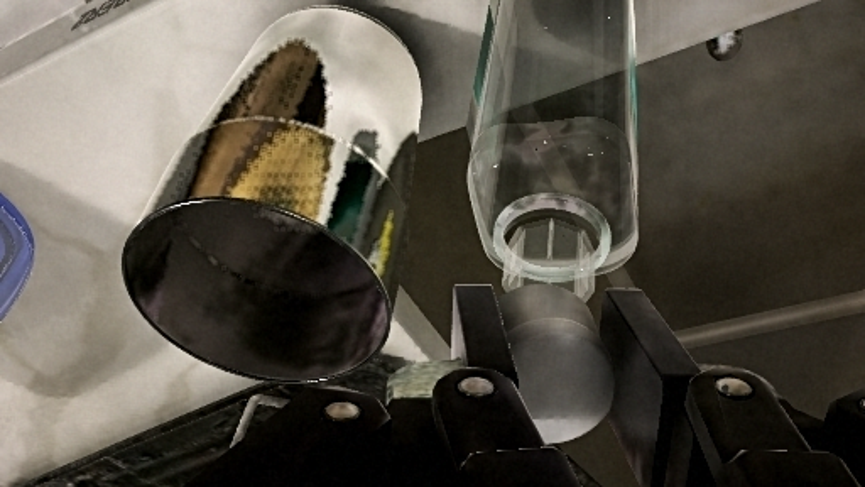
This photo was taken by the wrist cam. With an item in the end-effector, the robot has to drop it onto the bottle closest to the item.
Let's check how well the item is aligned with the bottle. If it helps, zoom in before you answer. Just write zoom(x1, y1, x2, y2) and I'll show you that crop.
zoom(360, 187, 660, 487)
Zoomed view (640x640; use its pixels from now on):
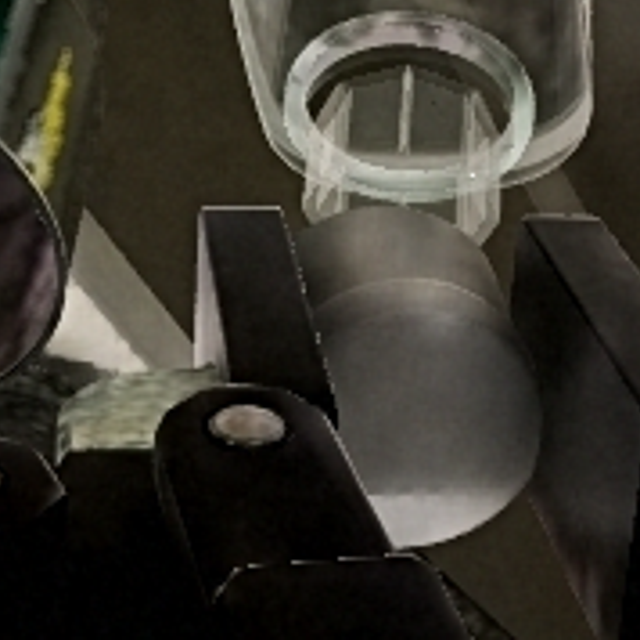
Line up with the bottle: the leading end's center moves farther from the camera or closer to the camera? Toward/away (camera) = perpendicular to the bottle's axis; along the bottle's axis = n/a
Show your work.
Leading end at [373, 317], bottle at [399, 215]
Gap along the axis ≈ 10.0 mm
Pushed straight on, it lands at [380, 234]
Its miss has a component of 20.3 px farther from the camera
Scale that way ≈ 7.16 px/mm
Offset = 20.3 / 7.16 = 2.8 mm
=> closer
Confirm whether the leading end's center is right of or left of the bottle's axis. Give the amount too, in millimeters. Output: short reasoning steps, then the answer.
Leading end at [373, 317], bottle at [399, 215]
Gap along the axis ≈ 10.0 mm
Pushed straight on, it lands at [380, 234]
Its miss has a component of 18.0 px left
Scale that way ≈ 10.76 px/mm
Offset = 18.0 / 10.76 = 1.7 mm
=> left, 1.7 mm
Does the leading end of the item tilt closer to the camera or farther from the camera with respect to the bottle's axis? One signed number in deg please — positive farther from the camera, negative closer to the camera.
20
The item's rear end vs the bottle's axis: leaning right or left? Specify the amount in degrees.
right, 12°
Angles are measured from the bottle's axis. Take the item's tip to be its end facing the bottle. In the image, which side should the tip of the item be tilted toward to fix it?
Right
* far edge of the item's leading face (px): [374, 423]
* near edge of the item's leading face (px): [372, 204]
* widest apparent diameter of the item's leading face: 256 px
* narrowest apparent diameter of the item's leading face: 217 px
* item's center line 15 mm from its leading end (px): [401, 410]
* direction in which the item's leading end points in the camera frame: [-0.06, -0.43, 0.90]
